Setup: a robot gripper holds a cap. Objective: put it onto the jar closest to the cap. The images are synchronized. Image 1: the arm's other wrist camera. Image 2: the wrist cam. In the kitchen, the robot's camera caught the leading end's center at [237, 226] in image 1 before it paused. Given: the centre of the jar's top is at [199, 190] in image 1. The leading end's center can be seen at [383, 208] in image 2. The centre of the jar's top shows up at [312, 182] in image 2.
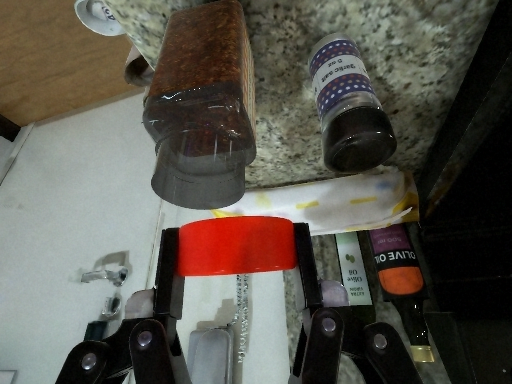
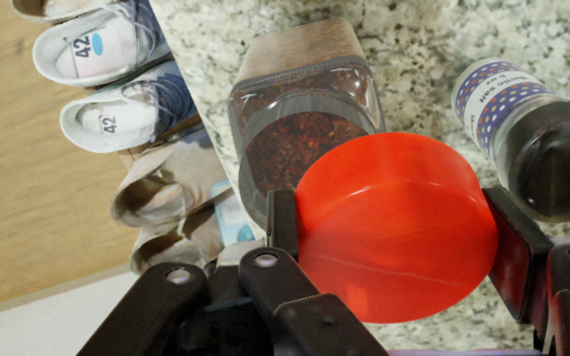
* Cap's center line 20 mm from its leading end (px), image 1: [238, 268]
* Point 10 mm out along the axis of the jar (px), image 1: [197, 206]
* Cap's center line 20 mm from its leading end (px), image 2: [394, 257]
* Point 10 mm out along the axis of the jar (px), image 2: [312, 196]
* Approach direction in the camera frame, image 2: [0.03, -0.42, 0.91]
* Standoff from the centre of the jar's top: 23 mm
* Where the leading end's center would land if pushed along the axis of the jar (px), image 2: [374, 177]
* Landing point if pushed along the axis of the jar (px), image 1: [237, 188]
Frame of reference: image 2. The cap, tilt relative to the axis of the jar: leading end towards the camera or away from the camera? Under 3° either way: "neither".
Towards
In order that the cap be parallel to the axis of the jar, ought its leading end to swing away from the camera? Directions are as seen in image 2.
Yes
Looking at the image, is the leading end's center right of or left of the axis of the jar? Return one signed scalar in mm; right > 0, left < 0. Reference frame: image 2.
21
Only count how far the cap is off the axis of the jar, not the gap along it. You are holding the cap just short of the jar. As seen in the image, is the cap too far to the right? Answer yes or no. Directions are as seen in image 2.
Yes
